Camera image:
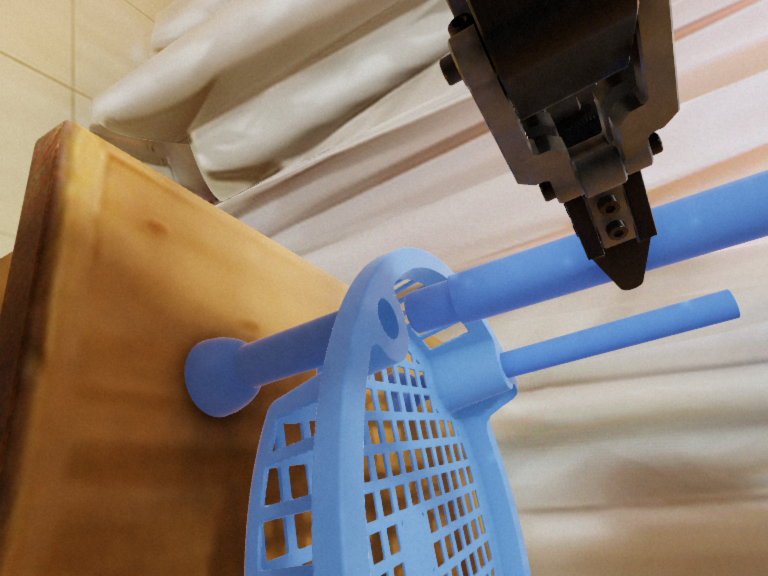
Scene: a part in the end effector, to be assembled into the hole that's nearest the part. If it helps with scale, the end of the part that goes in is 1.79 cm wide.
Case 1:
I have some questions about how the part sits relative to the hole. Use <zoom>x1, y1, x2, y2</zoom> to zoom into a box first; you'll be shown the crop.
<zoom>340, 200, 570, 430</zoom>
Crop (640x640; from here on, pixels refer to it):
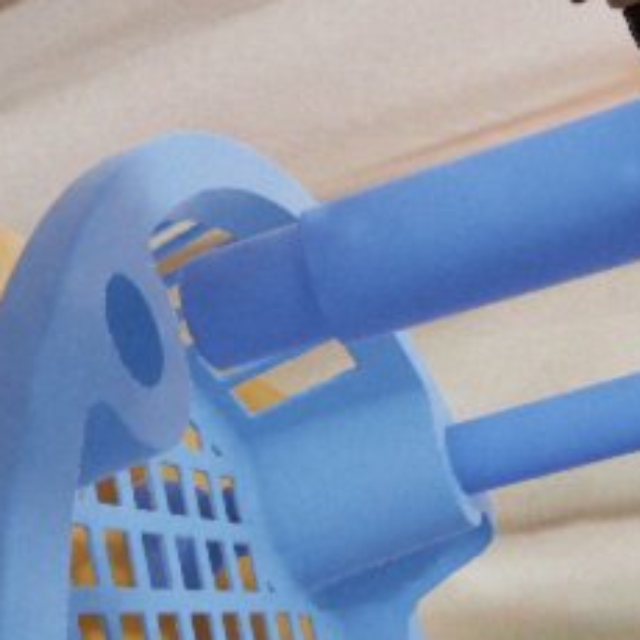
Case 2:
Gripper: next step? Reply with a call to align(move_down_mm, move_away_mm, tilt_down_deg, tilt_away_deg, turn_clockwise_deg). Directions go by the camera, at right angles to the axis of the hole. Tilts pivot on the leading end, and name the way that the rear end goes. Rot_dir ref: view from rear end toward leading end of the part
align(-1.3, 2.9, -1, -3, 0)
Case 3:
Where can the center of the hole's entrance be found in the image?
(134, 330)
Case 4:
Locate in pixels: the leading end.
(200, 316)
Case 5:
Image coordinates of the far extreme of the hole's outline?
(155, 323)
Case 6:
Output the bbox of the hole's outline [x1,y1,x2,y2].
[105, 274, 162, 387]
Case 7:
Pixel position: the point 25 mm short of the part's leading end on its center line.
(356, 268)
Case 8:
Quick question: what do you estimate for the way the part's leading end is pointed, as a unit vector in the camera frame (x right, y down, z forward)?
[-0.89, 0.30, 0.33]
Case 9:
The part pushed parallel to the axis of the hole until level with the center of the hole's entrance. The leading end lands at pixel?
(130, 340)
